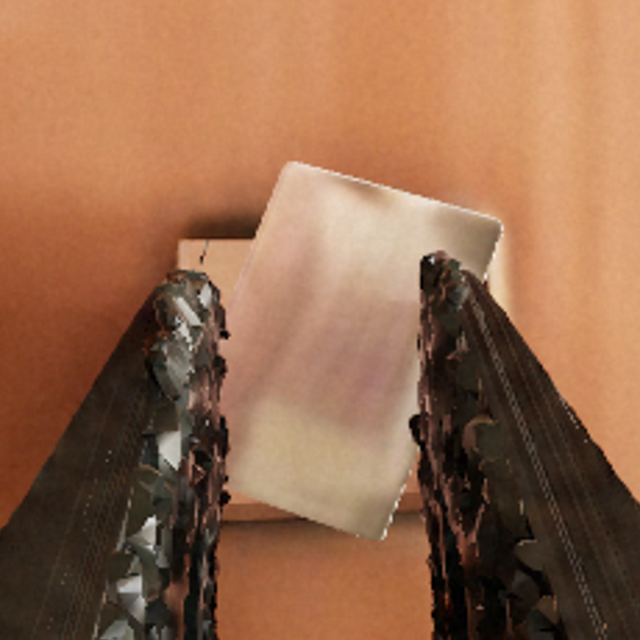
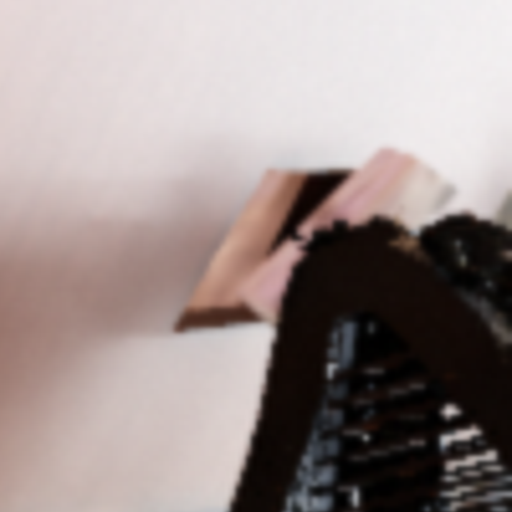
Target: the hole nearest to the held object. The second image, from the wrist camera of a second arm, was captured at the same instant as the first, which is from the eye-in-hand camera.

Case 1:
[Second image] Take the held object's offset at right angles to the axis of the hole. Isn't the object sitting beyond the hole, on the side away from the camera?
No
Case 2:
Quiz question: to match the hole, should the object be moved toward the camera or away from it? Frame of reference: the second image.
Away from it
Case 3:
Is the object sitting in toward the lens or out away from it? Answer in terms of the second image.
in
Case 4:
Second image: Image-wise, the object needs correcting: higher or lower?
Lower
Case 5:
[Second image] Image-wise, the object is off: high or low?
High
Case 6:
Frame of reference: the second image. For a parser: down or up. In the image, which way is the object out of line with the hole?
up
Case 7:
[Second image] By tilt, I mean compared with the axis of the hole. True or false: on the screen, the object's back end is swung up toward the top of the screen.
False
